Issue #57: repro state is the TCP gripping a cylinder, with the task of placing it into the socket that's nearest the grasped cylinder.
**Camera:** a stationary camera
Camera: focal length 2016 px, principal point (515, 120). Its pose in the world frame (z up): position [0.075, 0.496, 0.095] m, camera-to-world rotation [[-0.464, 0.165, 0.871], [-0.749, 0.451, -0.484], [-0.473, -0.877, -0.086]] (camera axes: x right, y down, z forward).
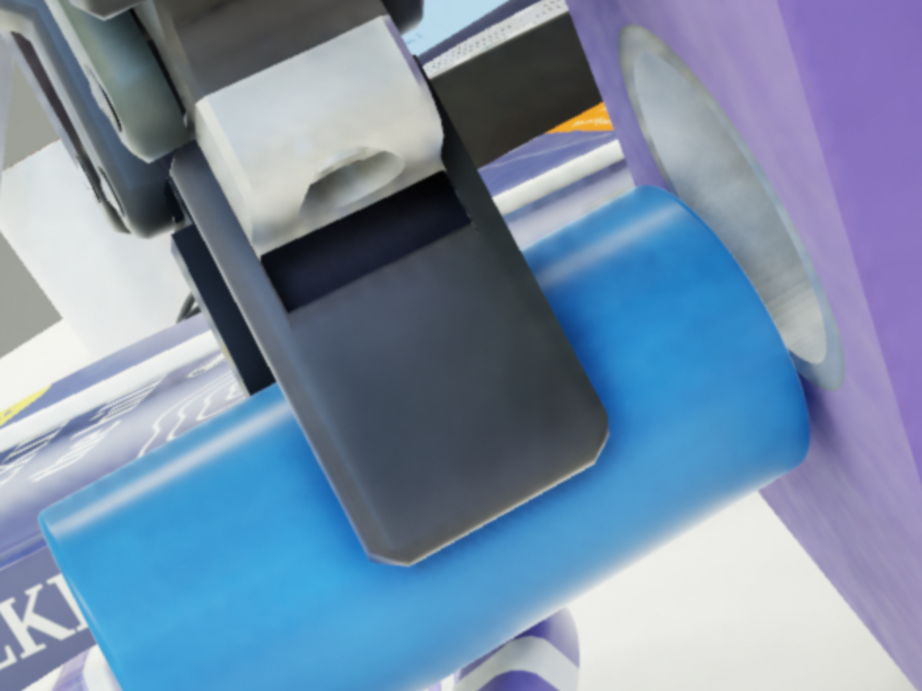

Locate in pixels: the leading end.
(719, 322)

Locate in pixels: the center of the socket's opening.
(726, 208)

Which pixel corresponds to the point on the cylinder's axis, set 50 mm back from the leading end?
(229, 607)

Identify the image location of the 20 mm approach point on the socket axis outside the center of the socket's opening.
(520, 326)

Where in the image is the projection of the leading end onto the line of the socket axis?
(700, 222)

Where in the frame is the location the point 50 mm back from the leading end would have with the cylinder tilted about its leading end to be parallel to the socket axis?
(231, 607)

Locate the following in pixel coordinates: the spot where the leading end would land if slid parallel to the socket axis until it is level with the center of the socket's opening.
(742, 309)

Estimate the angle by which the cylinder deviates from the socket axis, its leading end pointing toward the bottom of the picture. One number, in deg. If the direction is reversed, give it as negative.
0

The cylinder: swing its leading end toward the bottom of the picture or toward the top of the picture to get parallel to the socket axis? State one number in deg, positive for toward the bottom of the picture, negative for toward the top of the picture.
0

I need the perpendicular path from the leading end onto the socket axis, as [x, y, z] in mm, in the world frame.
[-12.7, 4.7, 11.2]

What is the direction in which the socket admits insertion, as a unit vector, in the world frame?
[-0.35, -0.94, 0.00]

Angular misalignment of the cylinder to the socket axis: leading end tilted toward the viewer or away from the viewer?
Away

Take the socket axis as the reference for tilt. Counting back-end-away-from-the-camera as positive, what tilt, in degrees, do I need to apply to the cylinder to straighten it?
7 degrees

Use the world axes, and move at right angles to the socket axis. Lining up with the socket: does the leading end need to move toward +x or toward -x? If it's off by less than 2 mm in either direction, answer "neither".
-x

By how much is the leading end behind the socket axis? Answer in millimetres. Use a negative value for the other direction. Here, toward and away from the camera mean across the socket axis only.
15.5

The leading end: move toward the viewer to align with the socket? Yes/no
Yes
